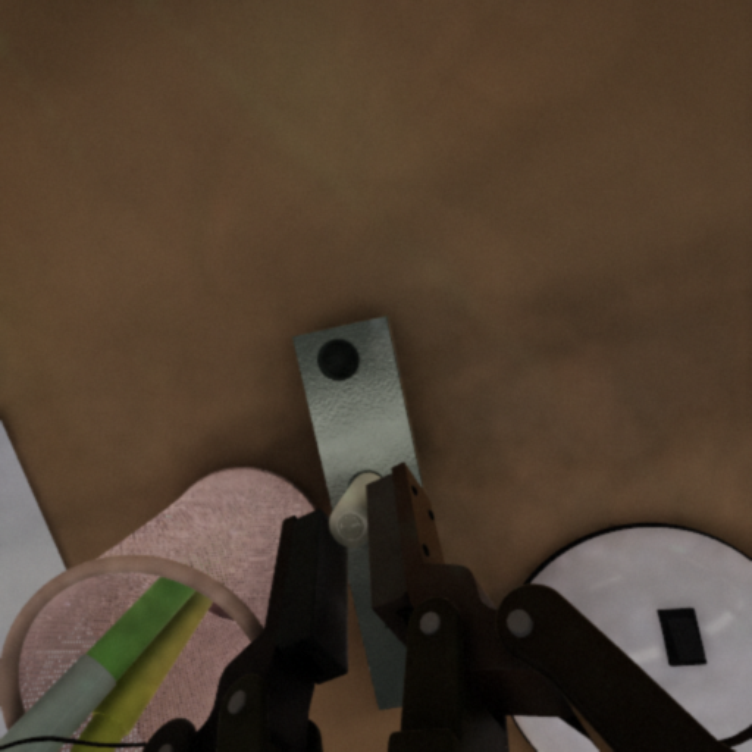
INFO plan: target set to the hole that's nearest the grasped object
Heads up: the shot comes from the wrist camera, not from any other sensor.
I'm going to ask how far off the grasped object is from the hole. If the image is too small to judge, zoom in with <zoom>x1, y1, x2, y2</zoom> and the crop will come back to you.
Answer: <zoom>270, 420, 420, 570</zoom>
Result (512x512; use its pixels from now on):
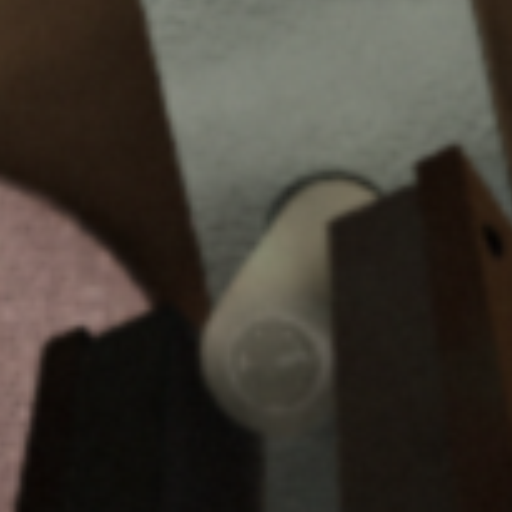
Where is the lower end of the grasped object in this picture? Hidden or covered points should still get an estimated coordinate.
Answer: x=338, y=241
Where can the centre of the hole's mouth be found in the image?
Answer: x=332, y=239
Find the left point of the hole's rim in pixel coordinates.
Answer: x=263, y=225
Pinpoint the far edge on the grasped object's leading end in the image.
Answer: x=325, y=302
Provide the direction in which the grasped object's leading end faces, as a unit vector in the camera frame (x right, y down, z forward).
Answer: [0.14, -0.04, 0.99]
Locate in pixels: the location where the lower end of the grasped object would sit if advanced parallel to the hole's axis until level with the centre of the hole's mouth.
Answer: x=343, y=216
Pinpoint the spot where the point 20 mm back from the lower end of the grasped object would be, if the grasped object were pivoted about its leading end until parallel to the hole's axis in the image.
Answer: x=325, y=308
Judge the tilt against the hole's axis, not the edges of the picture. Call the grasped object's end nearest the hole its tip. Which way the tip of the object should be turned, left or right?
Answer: It should be turned to the left.
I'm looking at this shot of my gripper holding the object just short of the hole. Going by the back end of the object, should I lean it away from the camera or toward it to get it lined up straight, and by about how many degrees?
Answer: Away from the camera, 2.4°
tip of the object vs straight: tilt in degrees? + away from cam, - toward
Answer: +2.4°
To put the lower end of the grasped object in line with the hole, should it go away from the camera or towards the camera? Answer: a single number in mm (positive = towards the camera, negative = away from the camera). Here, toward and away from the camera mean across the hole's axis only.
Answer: -3.2
